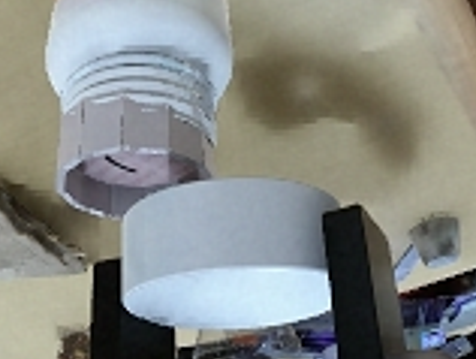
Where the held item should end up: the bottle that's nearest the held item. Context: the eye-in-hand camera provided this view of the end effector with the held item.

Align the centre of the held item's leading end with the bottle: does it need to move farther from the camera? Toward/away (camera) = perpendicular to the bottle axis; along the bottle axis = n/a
Yes
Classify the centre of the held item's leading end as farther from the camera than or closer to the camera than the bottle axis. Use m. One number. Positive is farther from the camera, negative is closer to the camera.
-0.0150
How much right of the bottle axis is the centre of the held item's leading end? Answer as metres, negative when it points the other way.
0.0208
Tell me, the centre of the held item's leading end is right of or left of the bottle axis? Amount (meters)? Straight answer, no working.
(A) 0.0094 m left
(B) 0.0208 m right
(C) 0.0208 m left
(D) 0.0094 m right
B
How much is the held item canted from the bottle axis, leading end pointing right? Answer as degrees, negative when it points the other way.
1
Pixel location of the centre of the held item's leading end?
(232, 225)
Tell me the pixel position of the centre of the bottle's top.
(135, 188)
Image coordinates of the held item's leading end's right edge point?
(339, 220)
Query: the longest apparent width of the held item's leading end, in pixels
220
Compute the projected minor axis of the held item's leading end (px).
85
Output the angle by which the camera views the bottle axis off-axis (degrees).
63
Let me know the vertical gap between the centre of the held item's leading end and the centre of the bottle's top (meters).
0.0169
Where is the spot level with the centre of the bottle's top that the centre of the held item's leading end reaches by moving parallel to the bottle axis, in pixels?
(225, 154)
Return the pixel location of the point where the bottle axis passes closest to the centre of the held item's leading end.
(135, 255)
